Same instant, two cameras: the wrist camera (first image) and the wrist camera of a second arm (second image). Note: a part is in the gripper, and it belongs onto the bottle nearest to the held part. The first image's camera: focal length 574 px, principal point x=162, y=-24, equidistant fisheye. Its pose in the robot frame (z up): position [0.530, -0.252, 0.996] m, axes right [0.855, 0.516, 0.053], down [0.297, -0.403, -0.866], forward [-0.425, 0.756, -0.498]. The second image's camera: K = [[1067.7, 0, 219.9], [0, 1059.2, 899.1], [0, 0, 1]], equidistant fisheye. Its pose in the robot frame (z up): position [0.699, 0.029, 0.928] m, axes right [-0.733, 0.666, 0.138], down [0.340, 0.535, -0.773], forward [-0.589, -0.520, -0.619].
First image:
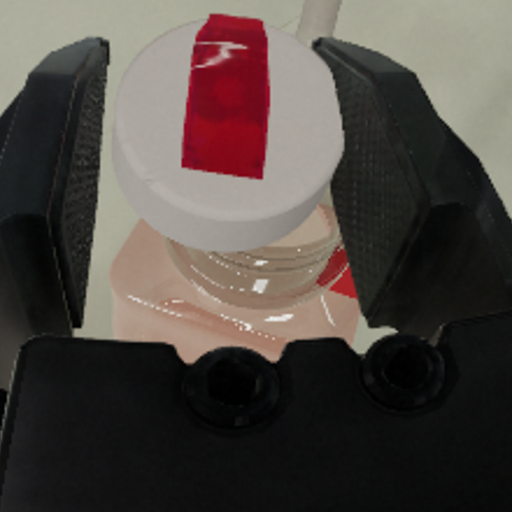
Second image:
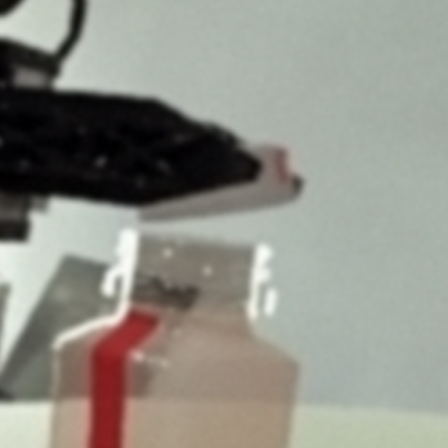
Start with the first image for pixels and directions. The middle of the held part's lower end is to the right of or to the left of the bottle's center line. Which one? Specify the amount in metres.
0.0103 m left
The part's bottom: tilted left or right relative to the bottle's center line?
Left
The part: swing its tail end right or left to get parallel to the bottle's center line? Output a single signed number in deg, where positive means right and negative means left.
-3
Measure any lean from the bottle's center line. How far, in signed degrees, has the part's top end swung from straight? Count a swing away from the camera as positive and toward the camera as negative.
-17°
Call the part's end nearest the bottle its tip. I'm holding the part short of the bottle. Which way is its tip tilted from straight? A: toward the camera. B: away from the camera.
B
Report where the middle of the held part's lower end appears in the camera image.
x=224, y=145
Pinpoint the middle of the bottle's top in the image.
x=274, y=176
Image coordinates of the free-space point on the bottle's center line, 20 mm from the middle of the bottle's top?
x=295, y=99
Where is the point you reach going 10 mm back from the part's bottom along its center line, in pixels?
x=230, y=119
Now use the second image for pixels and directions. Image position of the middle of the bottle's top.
x=197, y=238
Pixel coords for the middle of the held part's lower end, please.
x=217, y=210
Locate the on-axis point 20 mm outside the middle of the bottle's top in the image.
x=208, y=162
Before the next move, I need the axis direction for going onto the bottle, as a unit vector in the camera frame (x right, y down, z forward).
[-0.14, 0.77, 0.62]
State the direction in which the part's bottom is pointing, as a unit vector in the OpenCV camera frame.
[0.14, 0.84, 0.52]
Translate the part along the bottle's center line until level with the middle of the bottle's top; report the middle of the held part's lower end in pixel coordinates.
x=213, y=238
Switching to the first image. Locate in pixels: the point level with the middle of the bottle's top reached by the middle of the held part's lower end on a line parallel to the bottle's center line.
x=219, y=173
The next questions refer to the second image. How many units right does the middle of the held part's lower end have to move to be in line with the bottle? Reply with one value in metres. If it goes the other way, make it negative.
-0.0037
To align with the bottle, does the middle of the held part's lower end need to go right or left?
Left
